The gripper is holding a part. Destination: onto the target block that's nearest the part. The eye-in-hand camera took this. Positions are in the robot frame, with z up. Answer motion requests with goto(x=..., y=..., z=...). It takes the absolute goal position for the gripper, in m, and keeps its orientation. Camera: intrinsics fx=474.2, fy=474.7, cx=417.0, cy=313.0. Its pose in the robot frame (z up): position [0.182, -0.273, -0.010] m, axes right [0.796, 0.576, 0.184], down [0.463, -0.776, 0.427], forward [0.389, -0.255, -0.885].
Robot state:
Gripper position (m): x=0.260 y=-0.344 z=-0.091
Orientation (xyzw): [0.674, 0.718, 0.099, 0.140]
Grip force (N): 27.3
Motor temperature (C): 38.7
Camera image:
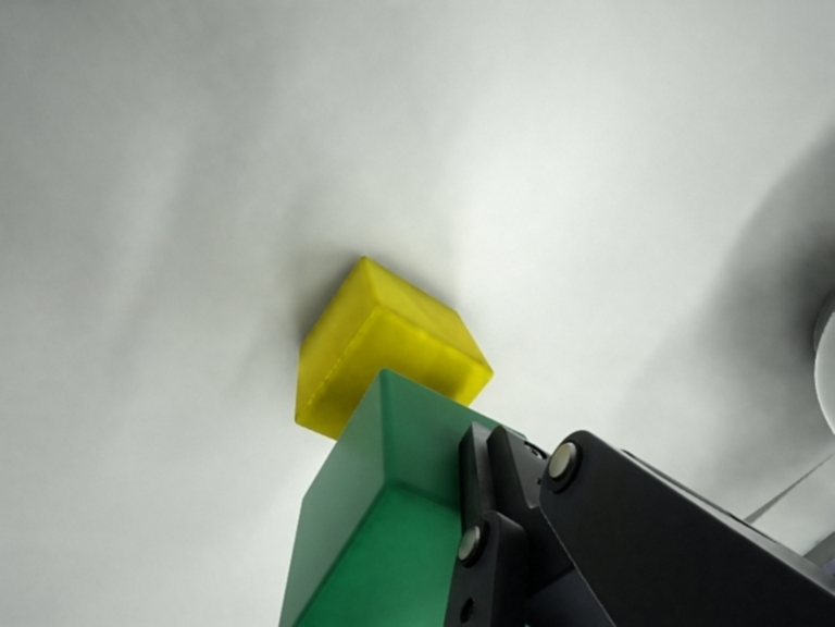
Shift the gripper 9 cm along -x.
goto(x=0.170, y=-0.344, z=-0.091)

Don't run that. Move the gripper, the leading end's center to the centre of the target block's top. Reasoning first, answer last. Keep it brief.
Now at x=0.260 y=-0.344 z=-0.091
Move by x=-0.007 y=0.006 z=-0.021
x: 0.260 - 0.007 = 0.253
y: -0.344 + 0.006 = -0.338
z: -0.091 - 0.021 = -0.112
Answer: goto(x=0.253, y=-0.338, z=-0.112)
